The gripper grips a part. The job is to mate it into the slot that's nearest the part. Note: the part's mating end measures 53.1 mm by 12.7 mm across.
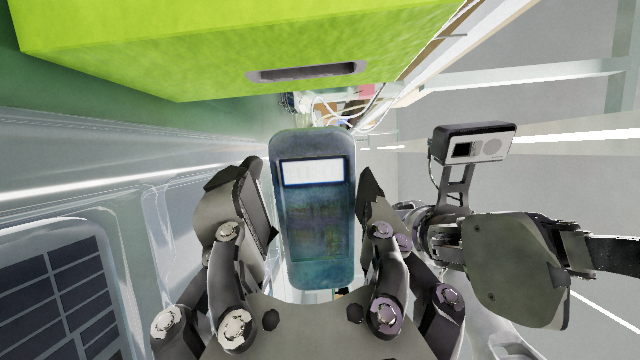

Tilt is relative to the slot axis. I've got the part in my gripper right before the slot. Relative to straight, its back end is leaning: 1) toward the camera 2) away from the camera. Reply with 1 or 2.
2
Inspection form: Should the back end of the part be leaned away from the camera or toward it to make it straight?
The back end should be leaned 14° toward the camera.
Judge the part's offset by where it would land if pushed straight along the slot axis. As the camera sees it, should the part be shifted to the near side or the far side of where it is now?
the near side
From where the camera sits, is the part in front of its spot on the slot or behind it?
behind
